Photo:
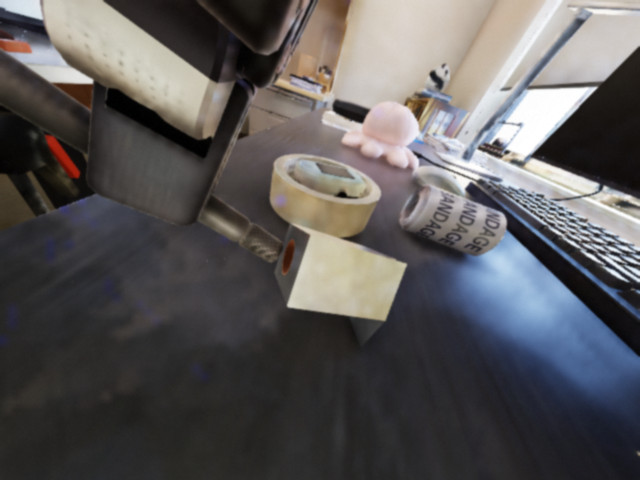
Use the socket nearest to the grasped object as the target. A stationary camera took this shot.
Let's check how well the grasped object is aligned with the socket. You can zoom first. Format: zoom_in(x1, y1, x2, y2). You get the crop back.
zoom_in(210, 190, 340, 320)
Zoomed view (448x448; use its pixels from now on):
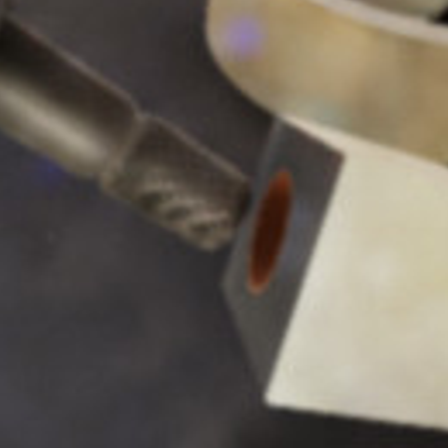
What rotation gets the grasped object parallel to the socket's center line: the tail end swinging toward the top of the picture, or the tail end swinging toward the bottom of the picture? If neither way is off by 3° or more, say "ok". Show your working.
Leading end at (229, 216)
20 mm back along its center line: (65, 111)
If it were straight, that would be at (33, 167)
The difference has a component of 60.3 px toward the top of the picture
At about 10.41 px/mm, that's 60.3 / 10.41 = 5.8 mm
Its tail end leans asin(5.8 / 20) = 17° that way, so its leading end points toward the bottom of the picture
=> down
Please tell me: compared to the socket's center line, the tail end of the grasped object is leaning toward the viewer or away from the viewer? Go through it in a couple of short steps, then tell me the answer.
If it were straight, the grasped object would be seen about 78° from end-on
It's seen about 65° from end-on
Its tail end leans 78 - 65 = 13° toward the viewer, so its leading end points away from the viewer
=> toward
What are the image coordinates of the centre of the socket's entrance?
(268, 230)
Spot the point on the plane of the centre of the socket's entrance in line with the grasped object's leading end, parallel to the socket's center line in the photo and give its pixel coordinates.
(269, 226)
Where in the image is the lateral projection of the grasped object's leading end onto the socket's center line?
(228, 220)
